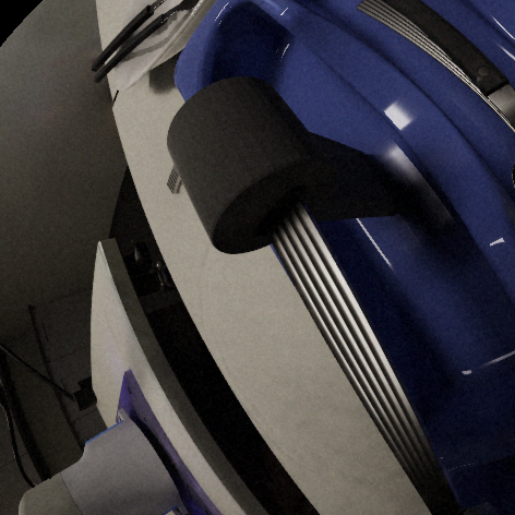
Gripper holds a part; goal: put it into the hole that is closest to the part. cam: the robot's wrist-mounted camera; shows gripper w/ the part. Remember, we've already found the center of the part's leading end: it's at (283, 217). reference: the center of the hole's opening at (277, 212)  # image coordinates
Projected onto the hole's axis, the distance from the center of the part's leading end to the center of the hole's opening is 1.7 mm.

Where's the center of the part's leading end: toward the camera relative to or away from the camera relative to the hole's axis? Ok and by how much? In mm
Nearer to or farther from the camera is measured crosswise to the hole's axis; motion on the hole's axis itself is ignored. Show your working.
Leading end at (283, 217), hole at (277, 212)
Gap along the axis ≈ 1.7 mm
Pushed straight in, it lands at (280, 212)
Its miss has a component of 1.4 px away from the camera
Scale that way ≈ 1.72 px/mm
Offset = 1.4 / 1.72 = 0.8 mm
Final answer: Away, 0.8 mm
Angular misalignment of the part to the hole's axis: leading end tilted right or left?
Right
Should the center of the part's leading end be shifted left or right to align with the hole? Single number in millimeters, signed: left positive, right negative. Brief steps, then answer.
Leading end at (283, 217), hole at (277, 212)
Gap along the axis ≈ 1.7 mm
Pushed straight in, it lands at (280, 212)
Its miss has a component of 2.0 px right
Scale that way ≈ 4.09 px/mm
Offset = 2.0 / 4.09 = 0.5 mm
Final answer: 0.5
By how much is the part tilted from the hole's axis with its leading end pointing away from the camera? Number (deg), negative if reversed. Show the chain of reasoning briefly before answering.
If it were straight, the part would be seen about 65° from end-on
It's seen about 57° from end-on
Its tail end leans 65 - 57 = 8° toward the camera, so its leading end points away from the camera
Final answer: 8
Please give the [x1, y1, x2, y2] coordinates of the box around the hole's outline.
[253, 185, 308, 235]
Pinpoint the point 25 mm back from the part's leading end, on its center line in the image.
(330, 301)
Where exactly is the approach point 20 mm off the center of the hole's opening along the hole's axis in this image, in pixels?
(319, 278)
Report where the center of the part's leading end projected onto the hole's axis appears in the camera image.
(281, 217)
